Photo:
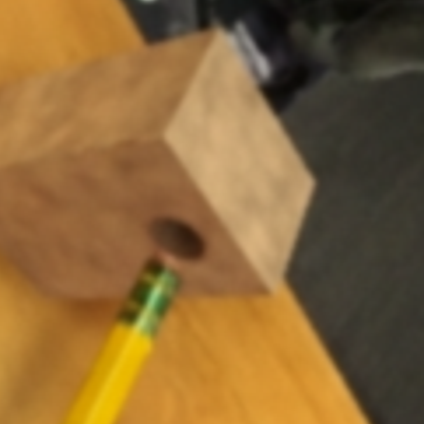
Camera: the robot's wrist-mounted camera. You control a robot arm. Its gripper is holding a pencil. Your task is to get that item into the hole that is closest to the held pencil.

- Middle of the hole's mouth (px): (176, 239)
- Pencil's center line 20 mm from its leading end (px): (128, 339)
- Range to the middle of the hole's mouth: 19.4 cm
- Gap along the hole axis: 11 mm
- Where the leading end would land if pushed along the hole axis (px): (188, 218)

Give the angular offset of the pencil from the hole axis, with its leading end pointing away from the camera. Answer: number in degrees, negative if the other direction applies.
-4

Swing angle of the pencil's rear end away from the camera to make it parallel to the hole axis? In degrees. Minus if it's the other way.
-4

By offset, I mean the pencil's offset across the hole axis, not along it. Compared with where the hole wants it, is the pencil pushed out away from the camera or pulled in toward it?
Pulled in

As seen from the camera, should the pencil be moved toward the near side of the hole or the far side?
far
